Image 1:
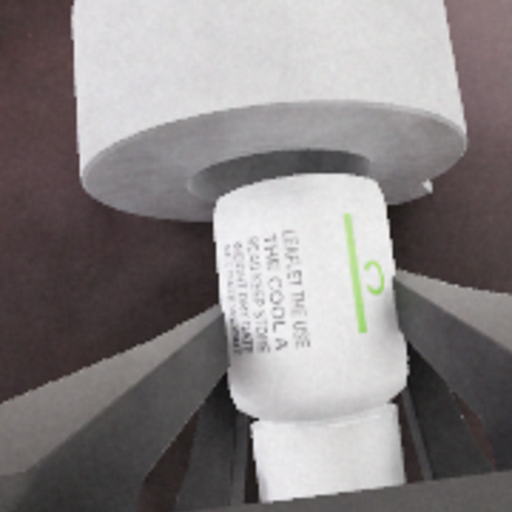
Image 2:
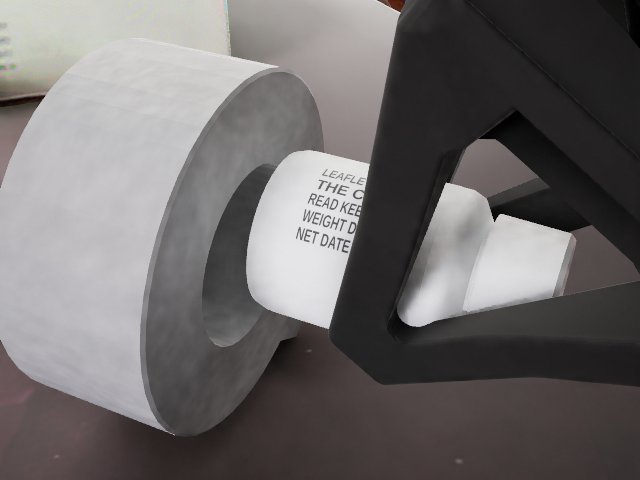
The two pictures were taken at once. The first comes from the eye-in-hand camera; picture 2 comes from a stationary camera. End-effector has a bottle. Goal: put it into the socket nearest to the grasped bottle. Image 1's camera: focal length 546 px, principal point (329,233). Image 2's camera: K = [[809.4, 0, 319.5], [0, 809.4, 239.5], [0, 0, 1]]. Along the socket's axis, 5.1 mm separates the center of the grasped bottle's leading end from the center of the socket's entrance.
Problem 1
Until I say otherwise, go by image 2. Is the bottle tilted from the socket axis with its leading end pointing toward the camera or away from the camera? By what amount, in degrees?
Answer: 0°
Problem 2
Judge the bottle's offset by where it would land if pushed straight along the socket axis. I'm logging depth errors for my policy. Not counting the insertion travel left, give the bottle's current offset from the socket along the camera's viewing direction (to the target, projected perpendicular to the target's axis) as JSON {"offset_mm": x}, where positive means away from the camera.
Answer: {"offset_mm": -2}
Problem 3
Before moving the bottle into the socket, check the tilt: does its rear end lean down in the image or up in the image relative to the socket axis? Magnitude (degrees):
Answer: 0°
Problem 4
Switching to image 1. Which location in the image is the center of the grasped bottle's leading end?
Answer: (297,194)
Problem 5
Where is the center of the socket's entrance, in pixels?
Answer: (281,180)
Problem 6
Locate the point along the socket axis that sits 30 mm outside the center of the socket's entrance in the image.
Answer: (298,324)
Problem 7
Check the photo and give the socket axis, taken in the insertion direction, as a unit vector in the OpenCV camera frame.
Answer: [-0.13, -0.98, 0.17]
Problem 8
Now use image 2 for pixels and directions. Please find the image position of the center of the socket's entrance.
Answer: (250,255)
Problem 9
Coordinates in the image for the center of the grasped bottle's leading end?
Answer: (279,227)
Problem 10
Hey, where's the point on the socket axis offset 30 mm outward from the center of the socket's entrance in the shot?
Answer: (387,296)
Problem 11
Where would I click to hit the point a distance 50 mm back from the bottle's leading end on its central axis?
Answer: (525,295)
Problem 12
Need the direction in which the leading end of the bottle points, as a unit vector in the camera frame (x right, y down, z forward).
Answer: [-0.91, -0.26, 0.31]
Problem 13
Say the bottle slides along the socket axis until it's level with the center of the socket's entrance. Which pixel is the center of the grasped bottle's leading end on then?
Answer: (257,220)
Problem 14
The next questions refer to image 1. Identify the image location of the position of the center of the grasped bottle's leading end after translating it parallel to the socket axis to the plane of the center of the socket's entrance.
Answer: (294,169)
